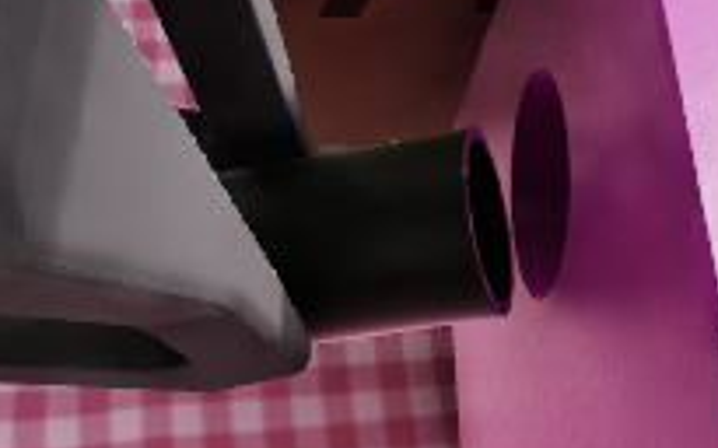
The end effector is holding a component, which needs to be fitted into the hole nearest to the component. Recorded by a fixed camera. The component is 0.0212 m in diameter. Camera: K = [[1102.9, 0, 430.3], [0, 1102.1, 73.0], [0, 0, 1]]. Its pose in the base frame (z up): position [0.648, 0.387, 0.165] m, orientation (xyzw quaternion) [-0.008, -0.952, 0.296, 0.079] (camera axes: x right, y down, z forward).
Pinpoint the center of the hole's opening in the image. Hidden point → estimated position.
x=537, y=182
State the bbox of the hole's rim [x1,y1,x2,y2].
[510, 66, 569, 299]
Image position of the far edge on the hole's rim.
x=510, y=183
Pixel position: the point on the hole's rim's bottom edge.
x=536, y=300
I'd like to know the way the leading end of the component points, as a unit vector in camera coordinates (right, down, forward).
[0.96, -0.19, -0.23]
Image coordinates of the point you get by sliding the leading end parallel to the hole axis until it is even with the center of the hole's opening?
x=537, y=220
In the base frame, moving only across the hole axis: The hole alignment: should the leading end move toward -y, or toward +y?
-y
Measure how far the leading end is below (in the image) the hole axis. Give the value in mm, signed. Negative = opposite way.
4.2
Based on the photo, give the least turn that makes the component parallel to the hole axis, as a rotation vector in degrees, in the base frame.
[0, -26, 2]
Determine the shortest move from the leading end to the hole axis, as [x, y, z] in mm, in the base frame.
[0.0, -3.8, 1.8]
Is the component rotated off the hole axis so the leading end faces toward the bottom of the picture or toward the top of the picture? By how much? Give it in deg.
10° up
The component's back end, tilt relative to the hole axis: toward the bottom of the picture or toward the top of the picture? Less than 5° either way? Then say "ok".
down
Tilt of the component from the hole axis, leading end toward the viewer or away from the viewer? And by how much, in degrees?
24° toward
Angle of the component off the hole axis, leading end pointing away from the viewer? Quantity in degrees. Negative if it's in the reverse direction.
-24
